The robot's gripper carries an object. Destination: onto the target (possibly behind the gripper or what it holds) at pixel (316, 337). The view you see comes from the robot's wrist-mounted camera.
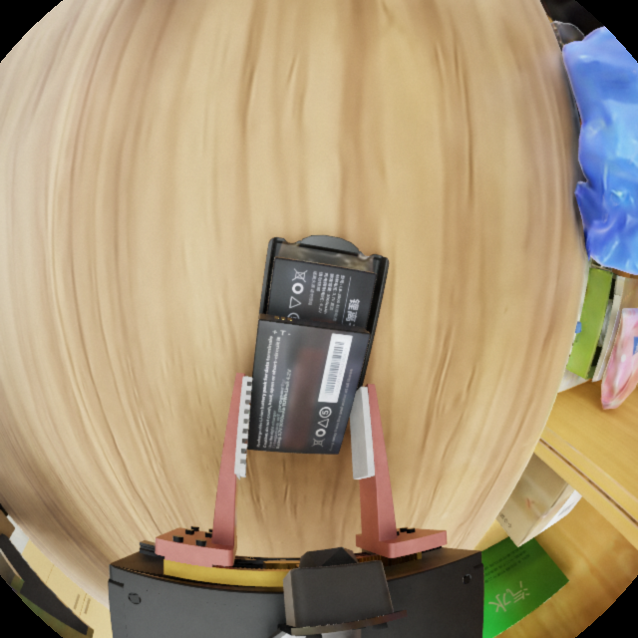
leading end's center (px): (301, 387)
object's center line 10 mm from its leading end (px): (303, 397)
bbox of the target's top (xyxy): [257, 256, 378, 402]
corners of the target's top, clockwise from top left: (274, 256), (378, 273), (350, 402), (257, 396)
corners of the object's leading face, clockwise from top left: (259, 312), (364, 326), (335, 443), (247, 437)
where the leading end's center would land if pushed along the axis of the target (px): (300, 383)
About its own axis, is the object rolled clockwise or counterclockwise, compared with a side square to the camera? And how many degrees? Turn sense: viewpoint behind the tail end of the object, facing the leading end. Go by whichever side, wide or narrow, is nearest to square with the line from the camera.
19° clockwise
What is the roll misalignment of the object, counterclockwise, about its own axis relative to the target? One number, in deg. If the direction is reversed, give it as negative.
-1
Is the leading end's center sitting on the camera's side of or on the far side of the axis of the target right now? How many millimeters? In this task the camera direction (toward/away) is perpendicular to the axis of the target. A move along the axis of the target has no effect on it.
21.1 mm to the far side
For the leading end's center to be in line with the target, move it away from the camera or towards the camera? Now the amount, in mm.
21.1 mm towards
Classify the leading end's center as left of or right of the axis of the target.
left
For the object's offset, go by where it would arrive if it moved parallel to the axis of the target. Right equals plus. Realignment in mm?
14.1 mm
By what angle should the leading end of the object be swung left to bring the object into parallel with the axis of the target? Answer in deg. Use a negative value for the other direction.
0
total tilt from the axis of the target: 0°
